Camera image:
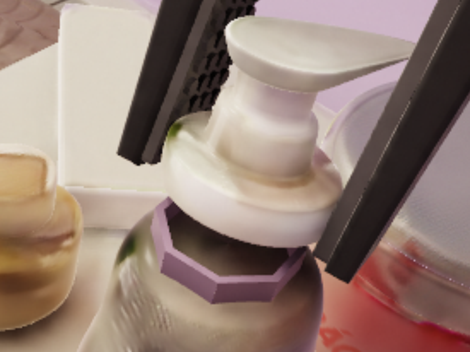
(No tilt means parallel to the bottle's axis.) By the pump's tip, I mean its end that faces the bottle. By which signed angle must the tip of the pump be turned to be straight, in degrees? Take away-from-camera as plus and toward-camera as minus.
+11°

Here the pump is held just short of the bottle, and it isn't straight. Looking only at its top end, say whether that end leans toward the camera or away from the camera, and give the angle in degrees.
Away from the camera, 11°

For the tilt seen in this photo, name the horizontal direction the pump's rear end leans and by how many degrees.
Right, 3°

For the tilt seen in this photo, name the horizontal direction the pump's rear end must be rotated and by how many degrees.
Left, 3°

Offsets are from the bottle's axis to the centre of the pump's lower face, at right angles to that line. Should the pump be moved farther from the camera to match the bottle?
No

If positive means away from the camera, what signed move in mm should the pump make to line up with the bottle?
-5 mm

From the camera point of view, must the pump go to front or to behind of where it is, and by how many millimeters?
To front, 5 mm

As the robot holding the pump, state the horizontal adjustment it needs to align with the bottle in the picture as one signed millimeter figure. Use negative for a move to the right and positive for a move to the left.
+1 mm
